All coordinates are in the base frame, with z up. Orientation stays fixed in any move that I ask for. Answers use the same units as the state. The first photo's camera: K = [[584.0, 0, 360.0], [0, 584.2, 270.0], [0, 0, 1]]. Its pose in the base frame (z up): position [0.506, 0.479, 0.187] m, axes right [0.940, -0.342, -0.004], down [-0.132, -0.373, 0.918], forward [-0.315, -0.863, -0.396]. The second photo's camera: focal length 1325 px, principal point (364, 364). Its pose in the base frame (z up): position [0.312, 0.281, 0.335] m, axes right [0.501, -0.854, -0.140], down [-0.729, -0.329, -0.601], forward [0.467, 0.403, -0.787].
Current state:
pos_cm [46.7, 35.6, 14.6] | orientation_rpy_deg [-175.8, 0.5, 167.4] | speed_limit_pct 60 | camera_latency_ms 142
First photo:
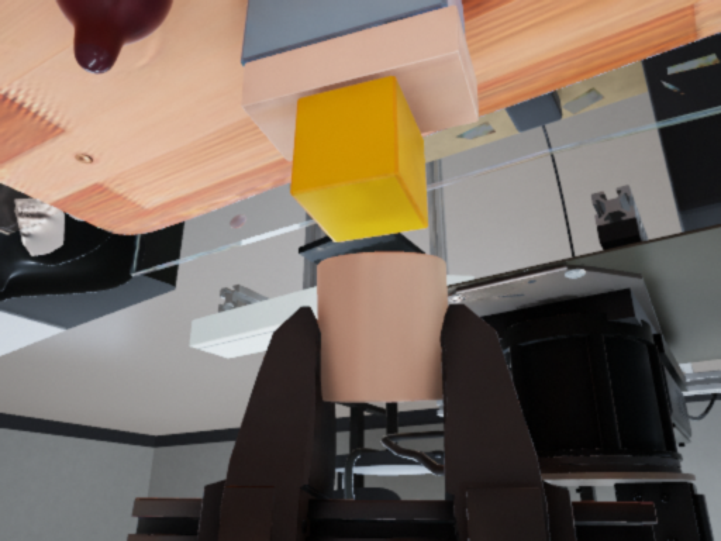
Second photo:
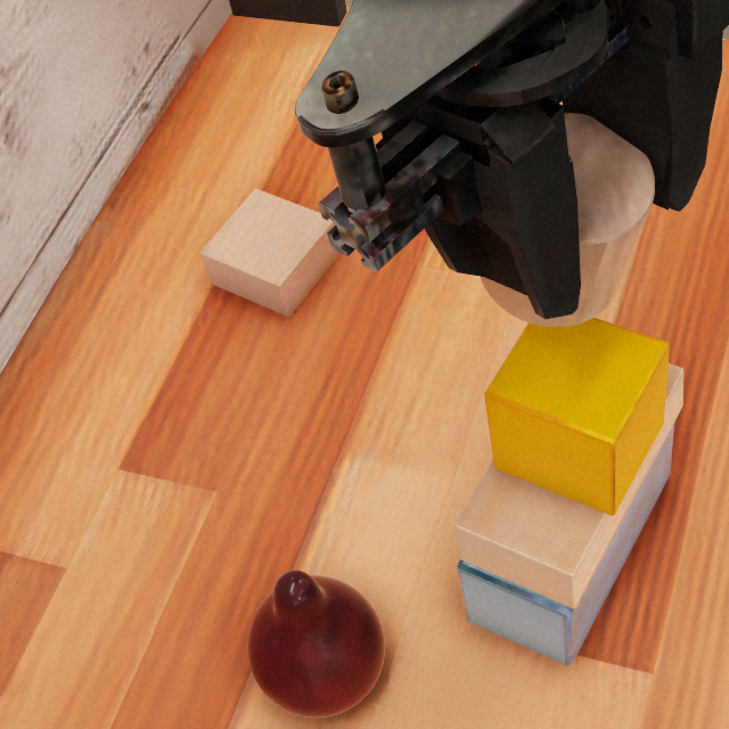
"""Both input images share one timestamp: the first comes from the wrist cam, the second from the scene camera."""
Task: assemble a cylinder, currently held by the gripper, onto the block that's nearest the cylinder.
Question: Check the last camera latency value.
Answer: 142 ms
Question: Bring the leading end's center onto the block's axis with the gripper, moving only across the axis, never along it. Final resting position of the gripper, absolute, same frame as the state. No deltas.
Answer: [45.9, 34.7, 14.6]
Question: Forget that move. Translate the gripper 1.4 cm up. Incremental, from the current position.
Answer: [0.0, 0.0, 1.4]
